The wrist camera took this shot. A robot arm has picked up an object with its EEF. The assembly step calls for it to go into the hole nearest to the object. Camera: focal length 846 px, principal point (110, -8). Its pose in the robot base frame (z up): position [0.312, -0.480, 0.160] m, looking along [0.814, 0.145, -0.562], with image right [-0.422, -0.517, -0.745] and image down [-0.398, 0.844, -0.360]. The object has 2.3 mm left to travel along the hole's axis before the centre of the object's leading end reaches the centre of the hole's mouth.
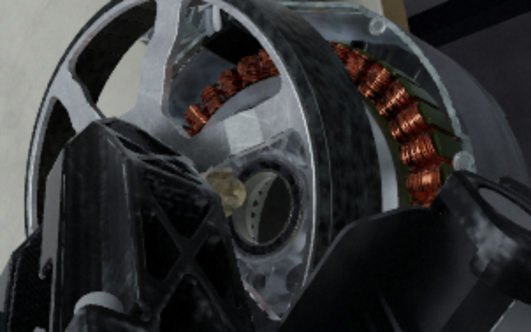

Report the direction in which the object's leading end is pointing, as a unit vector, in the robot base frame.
[0.12, -0.15, -0.98]
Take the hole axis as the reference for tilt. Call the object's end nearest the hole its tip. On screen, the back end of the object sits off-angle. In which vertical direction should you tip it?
Up
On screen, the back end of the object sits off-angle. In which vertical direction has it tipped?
Down
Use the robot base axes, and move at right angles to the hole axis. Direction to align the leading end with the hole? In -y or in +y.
-y
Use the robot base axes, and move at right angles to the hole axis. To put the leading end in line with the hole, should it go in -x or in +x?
-x
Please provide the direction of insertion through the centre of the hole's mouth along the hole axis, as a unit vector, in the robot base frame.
[0.00, 0.00, -1.00]
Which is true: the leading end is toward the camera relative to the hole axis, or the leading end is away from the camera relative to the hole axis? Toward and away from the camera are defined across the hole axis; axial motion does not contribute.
Away
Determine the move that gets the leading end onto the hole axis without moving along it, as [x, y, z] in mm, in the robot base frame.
[-6.0, -1.4, 0.0]
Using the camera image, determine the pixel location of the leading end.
(235, 193)
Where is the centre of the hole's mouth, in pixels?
(261, 207)
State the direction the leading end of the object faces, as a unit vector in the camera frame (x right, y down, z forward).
[0.76, 0.18, 0.63]
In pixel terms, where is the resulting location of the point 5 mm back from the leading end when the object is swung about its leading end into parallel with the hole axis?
(219, 187)
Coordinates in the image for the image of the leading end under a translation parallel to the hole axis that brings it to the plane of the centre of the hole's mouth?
(242, 195)
